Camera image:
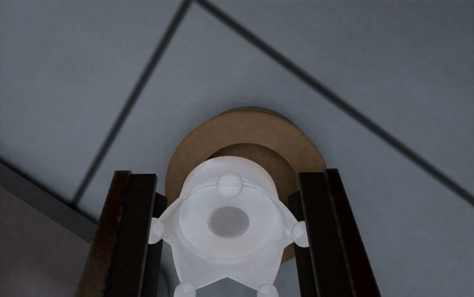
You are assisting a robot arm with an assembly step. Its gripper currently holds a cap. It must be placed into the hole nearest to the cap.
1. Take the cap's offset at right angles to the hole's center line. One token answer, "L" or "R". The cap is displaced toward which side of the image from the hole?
L
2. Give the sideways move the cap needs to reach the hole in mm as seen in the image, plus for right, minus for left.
+6.4 mm
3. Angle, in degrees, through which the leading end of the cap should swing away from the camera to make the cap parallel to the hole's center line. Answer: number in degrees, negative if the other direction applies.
11
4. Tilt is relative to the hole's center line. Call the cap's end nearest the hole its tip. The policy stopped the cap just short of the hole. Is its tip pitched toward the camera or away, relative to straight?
Its tip is pitched toward the camera.
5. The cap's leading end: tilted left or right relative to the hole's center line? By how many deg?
left, 7°
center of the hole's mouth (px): x=245, y=195
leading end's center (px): x=229, y=198
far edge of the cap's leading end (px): x=220, y=235
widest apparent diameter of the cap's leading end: 95 px
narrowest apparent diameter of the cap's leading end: 80 px
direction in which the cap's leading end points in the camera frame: [-0.01, -0.40, 0.92]
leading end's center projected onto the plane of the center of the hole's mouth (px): x=230, y=194
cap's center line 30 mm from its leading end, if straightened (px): x=218, y=237
